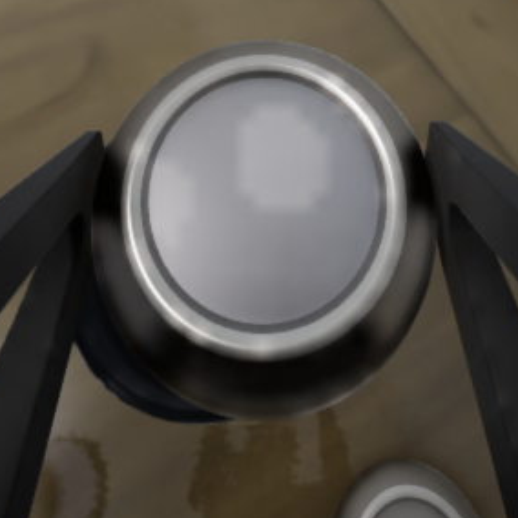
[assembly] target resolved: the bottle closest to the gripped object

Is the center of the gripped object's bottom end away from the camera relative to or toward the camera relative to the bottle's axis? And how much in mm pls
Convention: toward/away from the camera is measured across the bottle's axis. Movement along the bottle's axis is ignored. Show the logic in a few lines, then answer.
Lower end at [264, 201], bottle at [209, 227]
Gap along the axis ≈ 7.0 mm
Pushed straight on, it lands at [264, 212]
Its miss has a component of 1.2 px away from the camera
Scale that way ≈ 5.3 px/mm
Offset = 1.2 / 5.3 = 0.2 mm
=> 0.2 mm away
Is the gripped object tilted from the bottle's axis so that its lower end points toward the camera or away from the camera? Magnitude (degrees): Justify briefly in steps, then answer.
Lower end at [264, 201]
10 mm back along its center line: [264, 187]
If it were straight, that would be at [263, 184]
The difference has a component of 3.6 px toward the camera
At about 5.76 px/mm, that's 3.6 / 5.76 = 0.6 mm
Its top leans asin(0.6 / 10) = 3° that way, so its lower end points away from the camera
=> 3° away
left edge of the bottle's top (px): [55, 265]
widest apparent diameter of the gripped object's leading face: 369 px
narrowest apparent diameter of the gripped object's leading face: 335 px
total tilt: 4°
